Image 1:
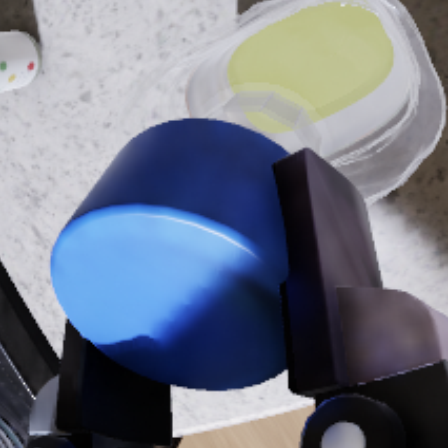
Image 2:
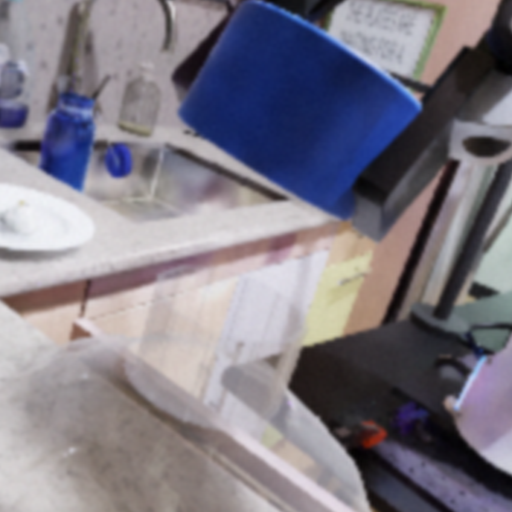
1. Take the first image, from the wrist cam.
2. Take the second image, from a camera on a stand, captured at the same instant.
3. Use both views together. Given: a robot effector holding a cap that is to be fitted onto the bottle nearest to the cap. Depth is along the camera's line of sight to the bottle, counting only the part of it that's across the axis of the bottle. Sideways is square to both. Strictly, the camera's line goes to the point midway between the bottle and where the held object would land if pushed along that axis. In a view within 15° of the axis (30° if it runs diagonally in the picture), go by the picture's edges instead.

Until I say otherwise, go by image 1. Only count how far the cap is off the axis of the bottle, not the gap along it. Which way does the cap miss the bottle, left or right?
left
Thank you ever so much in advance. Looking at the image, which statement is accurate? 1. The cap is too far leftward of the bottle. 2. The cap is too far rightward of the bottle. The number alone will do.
1
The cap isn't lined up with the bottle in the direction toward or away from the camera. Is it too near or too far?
Too near
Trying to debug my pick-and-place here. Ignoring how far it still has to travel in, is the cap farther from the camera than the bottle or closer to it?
Closer
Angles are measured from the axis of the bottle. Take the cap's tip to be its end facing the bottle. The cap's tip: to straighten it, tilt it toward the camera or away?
Away, by 16°.
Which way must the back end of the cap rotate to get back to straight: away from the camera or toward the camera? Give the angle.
Toward the camera, 16°
